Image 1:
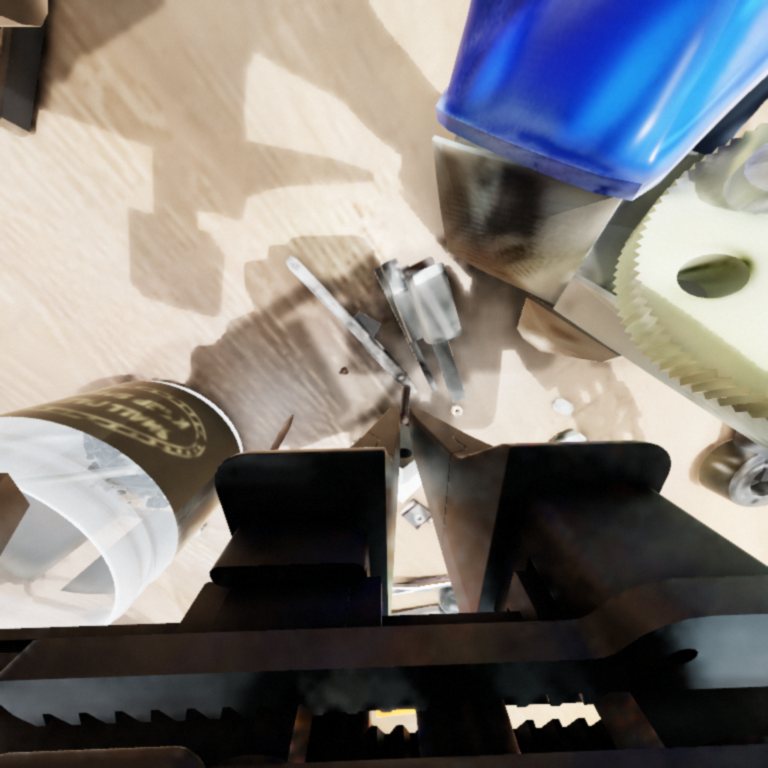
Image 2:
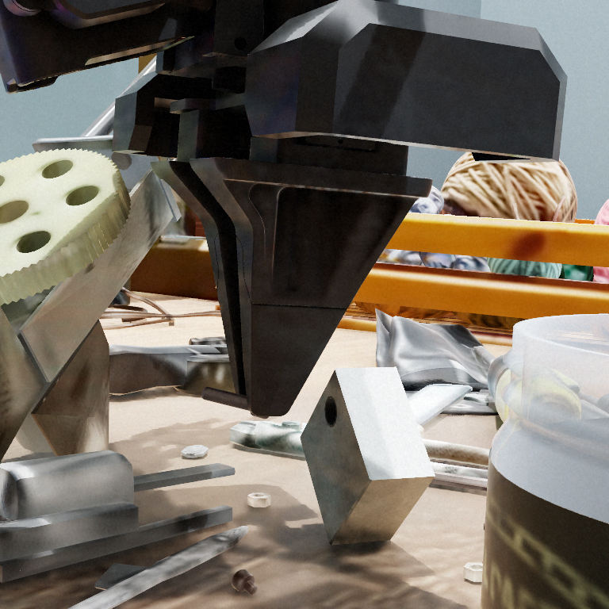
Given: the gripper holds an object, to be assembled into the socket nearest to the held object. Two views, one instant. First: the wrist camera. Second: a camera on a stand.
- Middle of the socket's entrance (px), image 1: (403, 452)
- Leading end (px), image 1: (402, 420)
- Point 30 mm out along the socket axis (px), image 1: (403, 400)
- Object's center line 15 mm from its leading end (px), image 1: (405, 395)
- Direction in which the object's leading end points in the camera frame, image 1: [-0.04, 0.86, 0.51]
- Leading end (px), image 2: (269, 408)
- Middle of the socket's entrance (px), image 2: (330, 411)
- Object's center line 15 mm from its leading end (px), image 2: (220, 396)
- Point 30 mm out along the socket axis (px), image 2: (234, 415)
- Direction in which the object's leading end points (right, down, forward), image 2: [0.91, 0.25, 0.34]
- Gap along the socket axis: 19.6 mm
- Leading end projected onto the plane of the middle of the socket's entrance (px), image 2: (331, 406)
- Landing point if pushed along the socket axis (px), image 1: (402, 454)
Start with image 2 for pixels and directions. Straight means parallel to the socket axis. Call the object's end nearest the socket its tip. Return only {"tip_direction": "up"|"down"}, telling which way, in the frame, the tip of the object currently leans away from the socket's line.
{"tip_direction": "down"}
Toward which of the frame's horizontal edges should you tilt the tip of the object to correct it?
Toward the top edge
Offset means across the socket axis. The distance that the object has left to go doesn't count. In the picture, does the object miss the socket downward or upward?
It misses upward in the picture.
